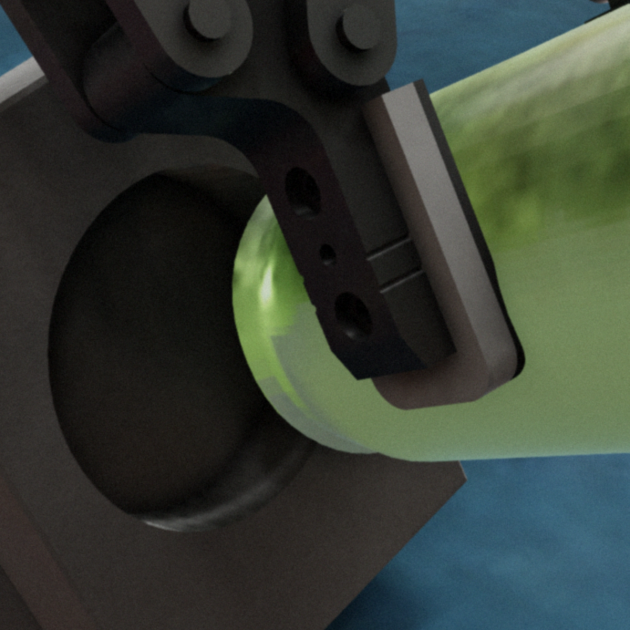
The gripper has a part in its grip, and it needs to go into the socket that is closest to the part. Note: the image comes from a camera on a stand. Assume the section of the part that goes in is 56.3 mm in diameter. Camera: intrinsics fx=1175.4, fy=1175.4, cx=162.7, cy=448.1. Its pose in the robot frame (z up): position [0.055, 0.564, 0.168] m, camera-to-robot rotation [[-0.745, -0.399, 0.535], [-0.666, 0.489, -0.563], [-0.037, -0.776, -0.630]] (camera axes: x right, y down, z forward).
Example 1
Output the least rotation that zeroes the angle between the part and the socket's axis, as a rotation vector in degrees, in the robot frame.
[0, -11, 4]
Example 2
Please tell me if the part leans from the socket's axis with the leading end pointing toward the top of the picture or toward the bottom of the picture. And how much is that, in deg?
8° down
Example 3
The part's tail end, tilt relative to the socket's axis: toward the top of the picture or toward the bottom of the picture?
up
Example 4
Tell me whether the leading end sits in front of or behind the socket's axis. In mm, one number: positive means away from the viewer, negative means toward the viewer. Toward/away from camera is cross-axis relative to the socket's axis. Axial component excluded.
27.7
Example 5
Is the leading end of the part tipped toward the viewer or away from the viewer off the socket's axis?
away
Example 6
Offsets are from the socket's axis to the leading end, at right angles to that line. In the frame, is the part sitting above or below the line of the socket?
Above
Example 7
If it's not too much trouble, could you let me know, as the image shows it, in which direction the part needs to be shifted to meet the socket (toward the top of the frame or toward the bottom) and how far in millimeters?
Toward the bottom of the frame, 9.2 mm
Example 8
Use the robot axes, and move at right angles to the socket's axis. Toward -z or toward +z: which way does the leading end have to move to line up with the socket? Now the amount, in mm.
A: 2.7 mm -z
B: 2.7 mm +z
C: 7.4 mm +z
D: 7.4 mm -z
B
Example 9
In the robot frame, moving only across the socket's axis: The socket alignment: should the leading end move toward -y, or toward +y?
+y
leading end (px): [359, 304]
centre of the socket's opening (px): [207, 351]
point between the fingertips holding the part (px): [601, 281]
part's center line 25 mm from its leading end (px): [456, 282]
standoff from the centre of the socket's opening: 7.1 mm
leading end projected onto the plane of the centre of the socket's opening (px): [331, 303]
